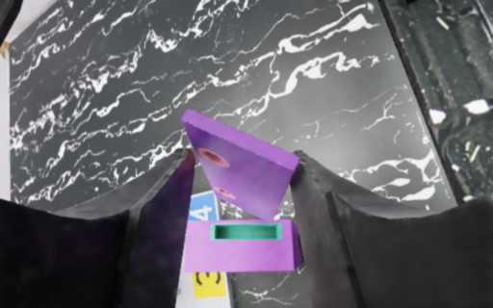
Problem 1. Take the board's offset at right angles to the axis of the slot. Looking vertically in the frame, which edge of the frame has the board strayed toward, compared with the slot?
The top edge

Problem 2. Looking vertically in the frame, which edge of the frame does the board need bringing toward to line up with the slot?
The bottom edge

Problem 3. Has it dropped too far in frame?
No

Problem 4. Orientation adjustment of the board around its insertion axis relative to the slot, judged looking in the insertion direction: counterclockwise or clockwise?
counterclockwise
